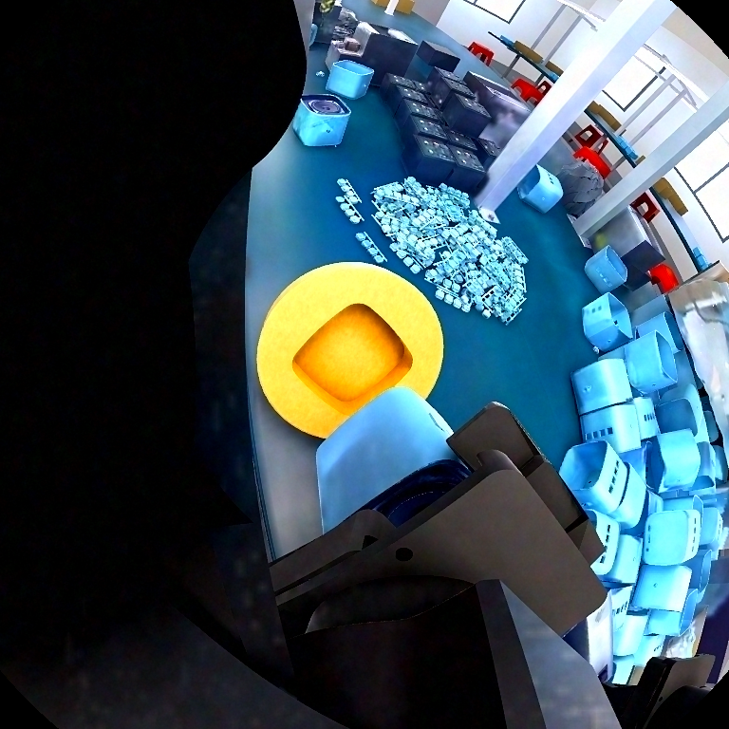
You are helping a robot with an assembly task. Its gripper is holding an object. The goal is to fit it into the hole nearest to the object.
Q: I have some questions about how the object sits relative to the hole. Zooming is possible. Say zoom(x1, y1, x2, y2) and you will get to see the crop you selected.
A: zoom(200, 260, 520, 580)
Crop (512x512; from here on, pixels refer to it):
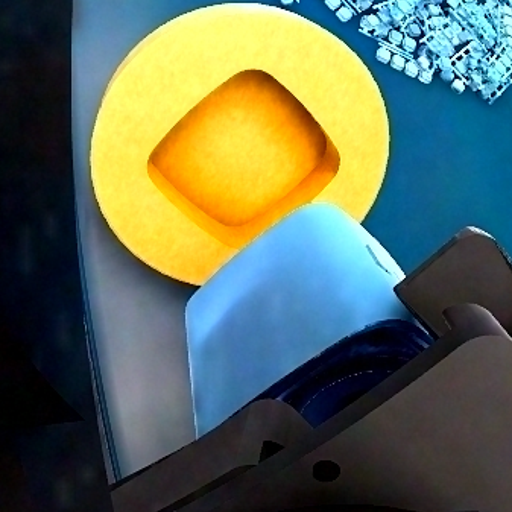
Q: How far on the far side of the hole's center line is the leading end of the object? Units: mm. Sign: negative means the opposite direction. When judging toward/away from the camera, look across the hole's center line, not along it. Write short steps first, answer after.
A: Leading end at (303, 305), hole at (246, 165)
Gap along the axis ≈ 72.7 mm
Pushed straight in, it lands at (265, 212)
Its miss has a component of 49.9 px away from the camera
Scale that way ≈ 1.81 px/mm
Offset = 49.9 / 1.81 = 27.6 mm
Answer: 27.6
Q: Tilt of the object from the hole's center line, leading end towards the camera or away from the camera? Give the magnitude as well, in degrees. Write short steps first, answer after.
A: Leading end at (303, 305)
50 mm back along its center line: (341, 402)
If it were straight, that would be at (345, 404)
The difference has a component of 3.6 px towards the camera
At about 1.81 px/mm, that's 3.6 / 1.81 = 2.0 mm
Its tail end leans asin(2.0 / 50) = 2° that way, so its leading end points away from the camera
Answer: Away, 2 deg
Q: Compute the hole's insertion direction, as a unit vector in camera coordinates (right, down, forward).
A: [-0.20, -0.42, 0.89]
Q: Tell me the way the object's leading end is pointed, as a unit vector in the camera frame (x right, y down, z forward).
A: [-0.17, -0.39, 0.90]
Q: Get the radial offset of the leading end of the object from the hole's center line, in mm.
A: 27.5 mm
